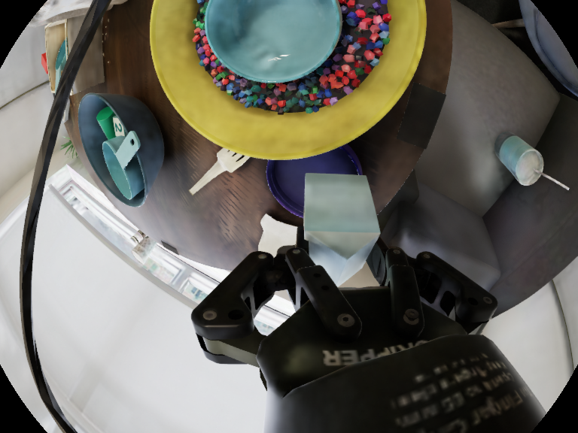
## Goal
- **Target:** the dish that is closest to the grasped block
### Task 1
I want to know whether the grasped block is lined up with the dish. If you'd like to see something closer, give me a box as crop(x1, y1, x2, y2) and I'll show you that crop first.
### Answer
crop(210, 50, 500, 340)
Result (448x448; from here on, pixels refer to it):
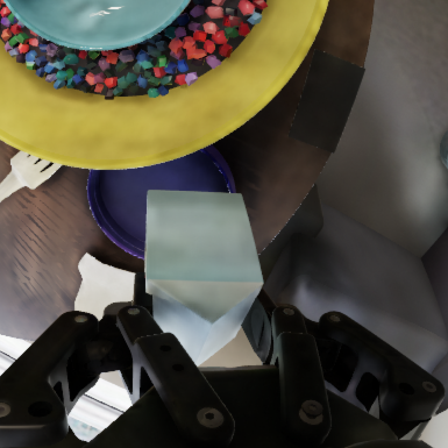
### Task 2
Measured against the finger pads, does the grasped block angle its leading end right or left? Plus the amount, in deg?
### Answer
right, 2 degrees
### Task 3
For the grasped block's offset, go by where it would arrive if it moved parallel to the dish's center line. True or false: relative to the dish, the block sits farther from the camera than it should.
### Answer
False
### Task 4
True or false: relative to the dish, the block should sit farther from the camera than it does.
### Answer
True
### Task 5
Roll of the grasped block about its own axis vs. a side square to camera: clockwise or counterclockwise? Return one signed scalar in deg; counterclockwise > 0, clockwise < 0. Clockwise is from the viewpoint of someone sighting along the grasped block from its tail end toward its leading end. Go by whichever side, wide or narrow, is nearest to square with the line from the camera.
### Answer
-10
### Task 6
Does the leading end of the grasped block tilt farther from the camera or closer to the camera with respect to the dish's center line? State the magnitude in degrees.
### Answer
closer, 6 degrees
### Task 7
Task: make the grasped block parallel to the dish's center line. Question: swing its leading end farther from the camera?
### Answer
yes
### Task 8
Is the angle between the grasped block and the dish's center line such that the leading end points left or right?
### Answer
left
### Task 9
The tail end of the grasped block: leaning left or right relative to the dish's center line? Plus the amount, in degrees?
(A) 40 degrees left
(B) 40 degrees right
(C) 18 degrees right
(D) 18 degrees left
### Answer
C
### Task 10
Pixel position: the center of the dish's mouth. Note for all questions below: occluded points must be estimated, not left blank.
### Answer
(156, 205)
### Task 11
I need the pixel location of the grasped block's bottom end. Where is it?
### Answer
(189, 225)
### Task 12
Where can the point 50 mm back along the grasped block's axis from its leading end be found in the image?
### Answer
(194, 304)
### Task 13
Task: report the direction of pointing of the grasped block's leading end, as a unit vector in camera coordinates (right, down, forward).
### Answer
[0.07, -0.78, 0.62]
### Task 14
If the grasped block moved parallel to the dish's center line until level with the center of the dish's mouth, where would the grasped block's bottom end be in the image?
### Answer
(194, 211)
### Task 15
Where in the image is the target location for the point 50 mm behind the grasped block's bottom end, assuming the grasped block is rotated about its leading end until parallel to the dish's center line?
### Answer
(166, 289)
